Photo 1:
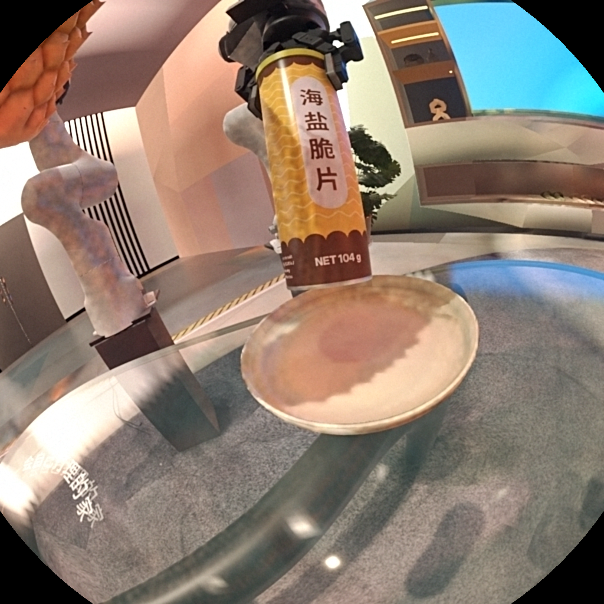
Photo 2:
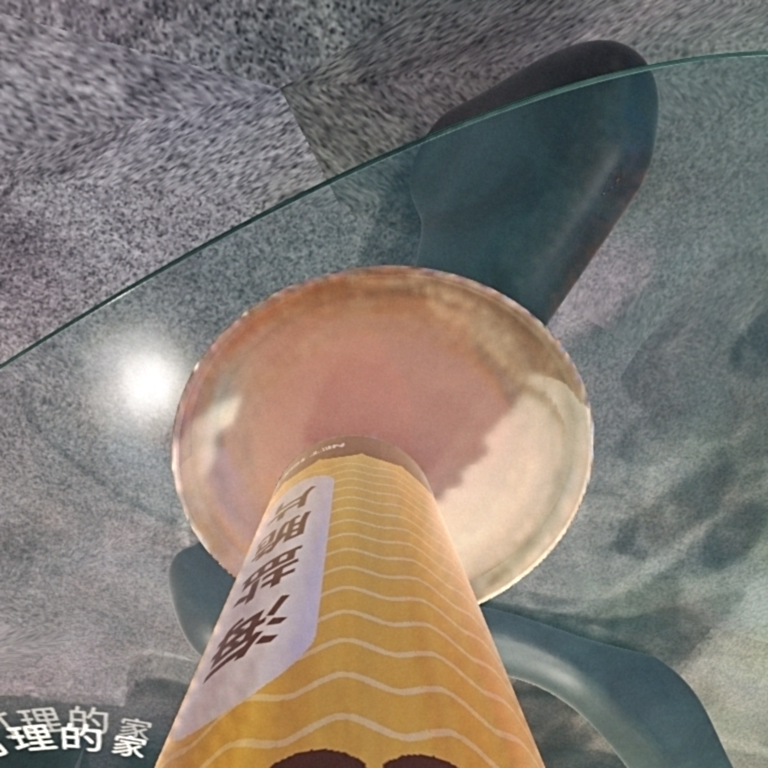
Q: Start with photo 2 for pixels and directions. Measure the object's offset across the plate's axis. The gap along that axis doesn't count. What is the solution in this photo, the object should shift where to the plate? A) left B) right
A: B
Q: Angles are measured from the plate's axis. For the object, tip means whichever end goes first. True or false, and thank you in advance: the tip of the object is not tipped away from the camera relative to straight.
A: False
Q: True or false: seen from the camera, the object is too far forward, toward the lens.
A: True
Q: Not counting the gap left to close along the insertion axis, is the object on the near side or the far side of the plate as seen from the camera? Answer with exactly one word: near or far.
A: near
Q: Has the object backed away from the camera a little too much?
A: No
